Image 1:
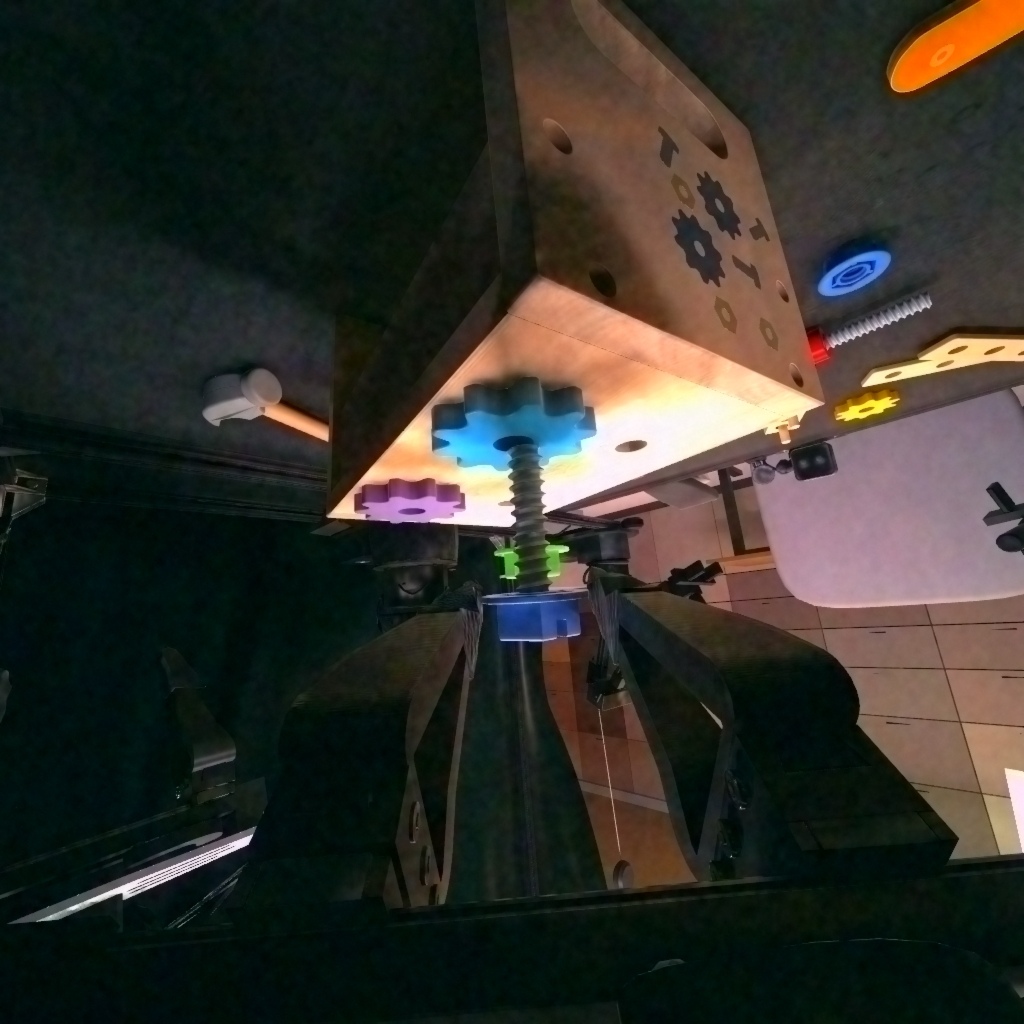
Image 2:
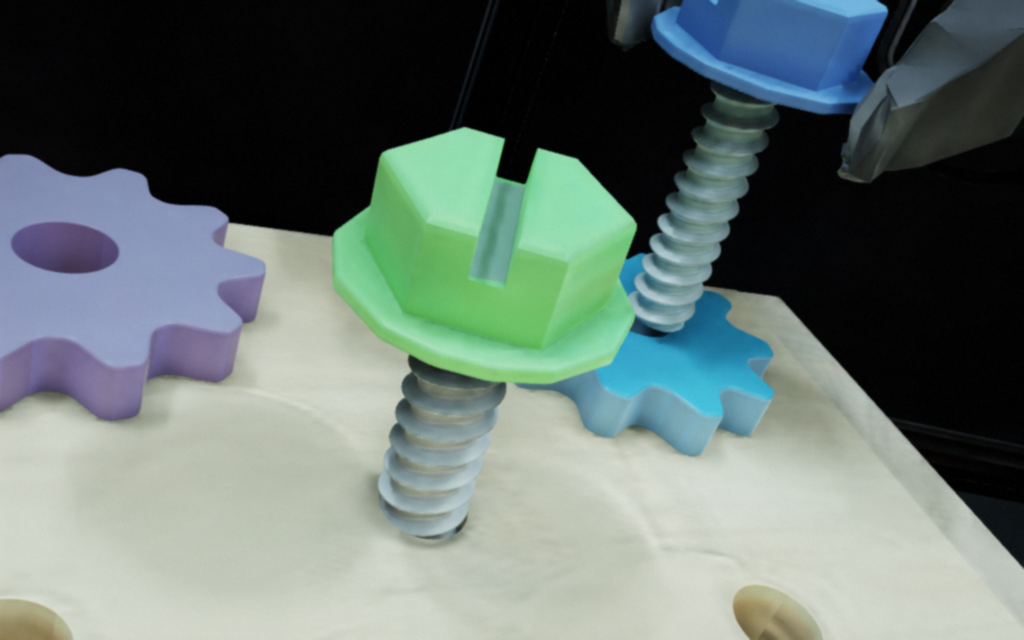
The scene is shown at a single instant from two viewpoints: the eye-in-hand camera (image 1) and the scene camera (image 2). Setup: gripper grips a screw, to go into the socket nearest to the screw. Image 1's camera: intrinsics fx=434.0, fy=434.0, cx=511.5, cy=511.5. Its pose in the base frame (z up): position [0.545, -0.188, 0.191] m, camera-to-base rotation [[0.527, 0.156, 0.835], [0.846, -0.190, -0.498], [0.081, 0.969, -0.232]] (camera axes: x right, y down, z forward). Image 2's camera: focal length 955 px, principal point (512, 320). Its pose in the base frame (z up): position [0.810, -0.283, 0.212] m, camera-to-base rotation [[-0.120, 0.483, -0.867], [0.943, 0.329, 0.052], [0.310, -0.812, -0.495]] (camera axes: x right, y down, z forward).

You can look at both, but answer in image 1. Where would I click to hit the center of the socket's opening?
(513, 444)
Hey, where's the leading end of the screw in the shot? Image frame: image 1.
(522, 447)
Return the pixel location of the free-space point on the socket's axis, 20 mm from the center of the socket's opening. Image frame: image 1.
(518, 502)
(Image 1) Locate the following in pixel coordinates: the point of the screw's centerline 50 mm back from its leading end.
(534, 603)
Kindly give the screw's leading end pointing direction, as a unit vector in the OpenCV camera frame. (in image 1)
[-0.07, -0.99, 0.15]
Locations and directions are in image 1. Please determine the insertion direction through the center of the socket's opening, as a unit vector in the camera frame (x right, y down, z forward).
[-0.08, -0.97, 0.23]
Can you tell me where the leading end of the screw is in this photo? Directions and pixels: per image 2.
(653, 315)
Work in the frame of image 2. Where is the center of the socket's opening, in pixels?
(636, 314)
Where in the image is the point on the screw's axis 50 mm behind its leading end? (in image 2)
(766, 41)
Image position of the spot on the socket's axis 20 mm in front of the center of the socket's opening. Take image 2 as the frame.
(681, 216)
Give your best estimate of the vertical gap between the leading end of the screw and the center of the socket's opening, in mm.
2 mm
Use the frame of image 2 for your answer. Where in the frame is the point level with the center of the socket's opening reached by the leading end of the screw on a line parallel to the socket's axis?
(650, 322)
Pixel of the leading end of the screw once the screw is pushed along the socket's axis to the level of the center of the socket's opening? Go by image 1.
(522, 443)
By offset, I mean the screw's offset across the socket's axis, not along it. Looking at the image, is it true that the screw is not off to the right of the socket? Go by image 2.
No
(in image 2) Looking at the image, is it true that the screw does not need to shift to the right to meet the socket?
Yes
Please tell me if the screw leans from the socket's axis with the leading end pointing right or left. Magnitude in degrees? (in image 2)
Right, 2°
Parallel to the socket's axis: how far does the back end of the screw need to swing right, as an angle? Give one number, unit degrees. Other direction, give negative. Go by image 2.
2
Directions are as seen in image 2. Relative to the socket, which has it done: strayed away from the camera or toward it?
toward
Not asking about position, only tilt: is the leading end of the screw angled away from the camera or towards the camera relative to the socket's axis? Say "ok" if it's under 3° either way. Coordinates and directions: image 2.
Away
